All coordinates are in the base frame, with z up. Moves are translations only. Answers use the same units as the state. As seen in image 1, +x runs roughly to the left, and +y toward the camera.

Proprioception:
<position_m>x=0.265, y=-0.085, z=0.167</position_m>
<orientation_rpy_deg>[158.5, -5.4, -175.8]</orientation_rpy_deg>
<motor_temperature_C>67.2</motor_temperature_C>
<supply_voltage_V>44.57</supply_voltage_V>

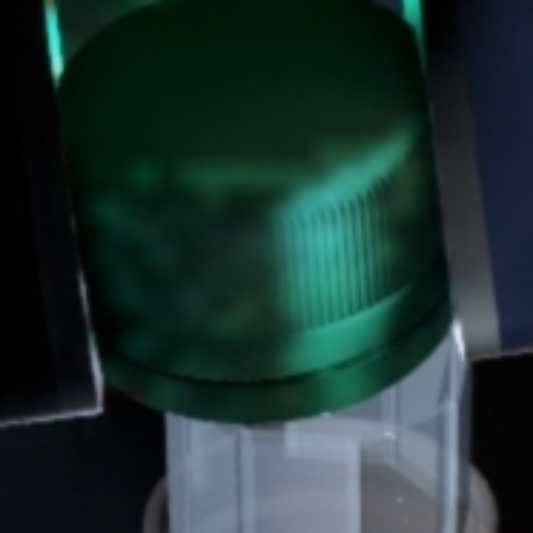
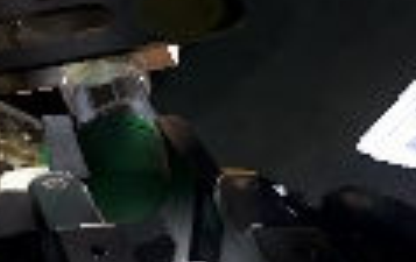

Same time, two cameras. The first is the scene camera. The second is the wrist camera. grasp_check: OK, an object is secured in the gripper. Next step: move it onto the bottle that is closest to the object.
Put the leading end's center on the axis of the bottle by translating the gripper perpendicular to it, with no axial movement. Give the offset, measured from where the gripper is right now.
x=-0.003, y=-0.001, z=0.000
